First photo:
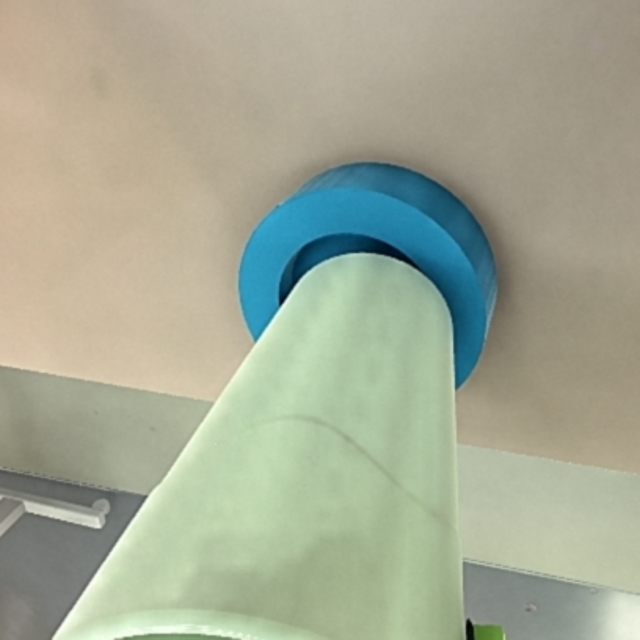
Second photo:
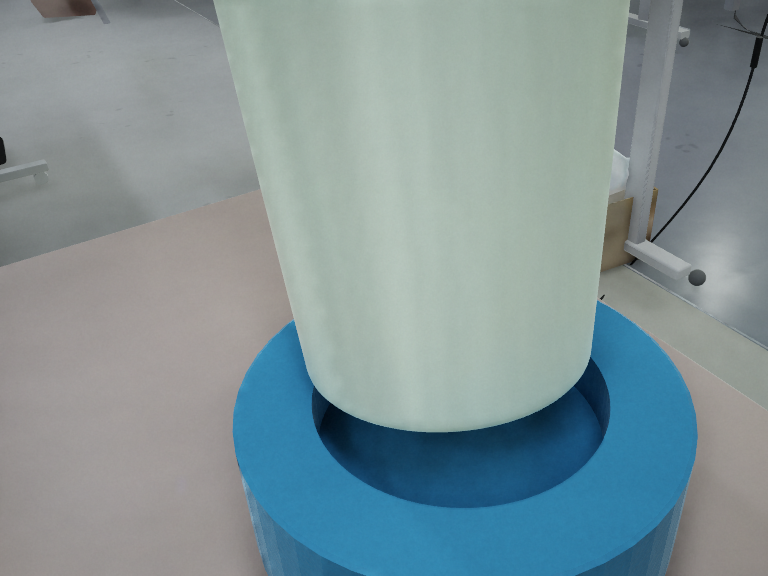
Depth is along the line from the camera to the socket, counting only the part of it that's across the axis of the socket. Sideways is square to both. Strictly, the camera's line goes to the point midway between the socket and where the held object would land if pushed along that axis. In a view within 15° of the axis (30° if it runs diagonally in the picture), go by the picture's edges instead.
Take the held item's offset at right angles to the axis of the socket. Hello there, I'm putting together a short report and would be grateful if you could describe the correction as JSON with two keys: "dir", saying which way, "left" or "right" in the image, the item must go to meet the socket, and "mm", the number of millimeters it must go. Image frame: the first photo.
{"dir": "left", "mm": 7.0}
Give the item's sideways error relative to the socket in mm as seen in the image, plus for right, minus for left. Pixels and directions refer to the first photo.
+7.0 mm
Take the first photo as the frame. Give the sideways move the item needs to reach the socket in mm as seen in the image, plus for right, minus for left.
-7.0 mm
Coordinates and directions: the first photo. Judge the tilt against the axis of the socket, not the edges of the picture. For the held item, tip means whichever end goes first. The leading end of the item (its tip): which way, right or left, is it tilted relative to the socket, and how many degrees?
Left, 8°
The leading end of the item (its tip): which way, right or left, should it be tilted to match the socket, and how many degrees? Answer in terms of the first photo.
Right, 8°
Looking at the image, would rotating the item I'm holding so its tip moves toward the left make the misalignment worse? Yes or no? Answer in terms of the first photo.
Yes
